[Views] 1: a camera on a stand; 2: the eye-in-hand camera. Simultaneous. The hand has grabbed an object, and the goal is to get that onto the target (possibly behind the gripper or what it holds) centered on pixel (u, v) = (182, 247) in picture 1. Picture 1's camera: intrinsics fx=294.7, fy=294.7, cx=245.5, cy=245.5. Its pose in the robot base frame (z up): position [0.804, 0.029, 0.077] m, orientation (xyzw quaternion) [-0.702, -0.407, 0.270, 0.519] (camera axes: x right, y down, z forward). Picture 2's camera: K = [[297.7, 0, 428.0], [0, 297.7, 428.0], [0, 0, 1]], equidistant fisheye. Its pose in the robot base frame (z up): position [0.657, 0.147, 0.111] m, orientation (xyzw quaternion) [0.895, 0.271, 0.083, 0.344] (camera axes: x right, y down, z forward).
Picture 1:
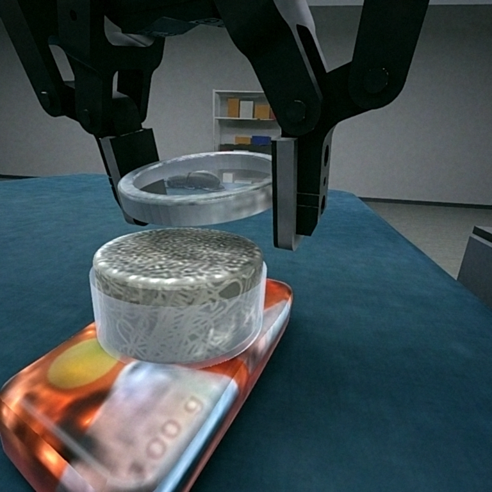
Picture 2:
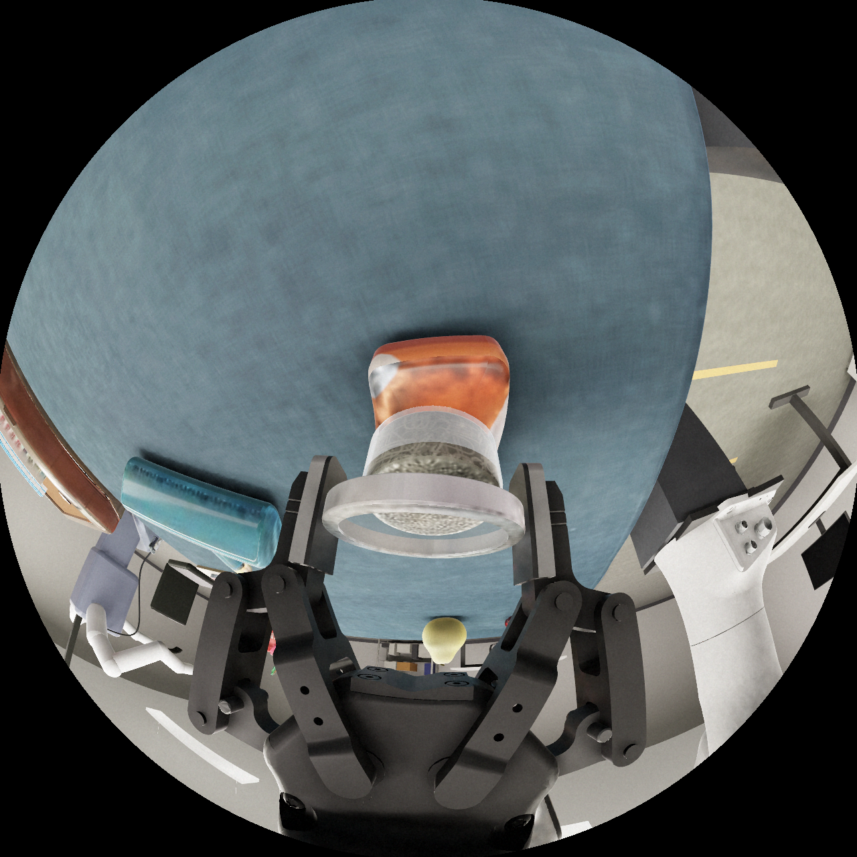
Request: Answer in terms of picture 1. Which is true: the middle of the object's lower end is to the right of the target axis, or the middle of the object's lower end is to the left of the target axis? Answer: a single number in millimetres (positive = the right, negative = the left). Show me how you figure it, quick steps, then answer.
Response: Leading end at (207, 190), target at (182, 247)
Gap along the axis ≈ 17.2 mm
Pushed straight on, it lands at (207, 233)
Its miss has a component of 25.1 px to the right
Scale that way ≈ 2.7 px/mm
Offset = 25.1 / 2.7 = 9.3 mm
Final answer: 9.3
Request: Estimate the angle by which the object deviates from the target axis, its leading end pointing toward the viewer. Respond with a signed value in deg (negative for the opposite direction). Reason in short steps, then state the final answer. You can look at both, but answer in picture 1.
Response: If it were straight, the object would be seen about 82° from end-on
It's seen about 71° from end-on
Its back end leans 82 - 71 = 11° toward the viewer, so its leading end points away from the viewer
Final answer: -11
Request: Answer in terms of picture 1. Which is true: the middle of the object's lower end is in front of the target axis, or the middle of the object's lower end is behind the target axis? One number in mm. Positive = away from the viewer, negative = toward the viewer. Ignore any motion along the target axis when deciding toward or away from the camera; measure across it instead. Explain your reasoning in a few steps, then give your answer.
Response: Picture 1: leading end at (207, 190), target at (182, 247)
Picture 2: leading end at (424, 516), target at (431, 505)
Let g be the gap along the axis, d the offset away from picture 1's camera, and s the offset to the right in picture 1
s ≈ 9.3 mm
In picture 1 it looks 21.5 mm out along the axis: 0.95 g + 0.32 d - 0.02 s = 21.5
In picture 2 it looks 3.7 mm out along the axis: 0.83 g - 0.45 d - 0.32 s = 3.7
Solving: g = 17.2 mm, d = 16.8 mm
Final answer: 16.8
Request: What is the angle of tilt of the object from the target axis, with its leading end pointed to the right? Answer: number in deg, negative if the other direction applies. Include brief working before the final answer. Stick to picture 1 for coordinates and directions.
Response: Leading end at (207, 190)
10 mm back along its center line: (204, 164)
If it were straight, that would be at (207, 163)
The difference has a component of 3.9 px to the left
At about 2.71 px/mm, that's 3.9 / 2.71 = 1.4 mm
Its back end leans asin(1.4 / 10) = 8° that way, so its leading end points to the right
Final answer: 8
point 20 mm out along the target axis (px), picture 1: (180, 188)
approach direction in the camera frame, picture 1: [-0.04, 0.95, 0.32]
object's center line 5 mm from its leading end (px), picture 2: (423, 531)
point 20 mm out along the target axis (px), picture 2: (429, 549)
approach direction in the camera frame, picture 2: [0.04, -0.66, 0.75]
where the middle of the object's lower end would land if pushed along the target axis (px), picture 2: (426, 475)
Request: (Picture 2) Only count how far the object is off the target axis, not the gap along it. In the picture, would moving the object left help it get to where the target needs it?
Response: No
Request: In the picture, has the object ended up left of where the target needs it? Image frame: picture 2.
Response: Yes
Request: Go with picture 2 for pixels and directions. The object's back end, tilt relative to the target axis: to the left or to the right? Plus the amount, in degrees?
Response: 1° left
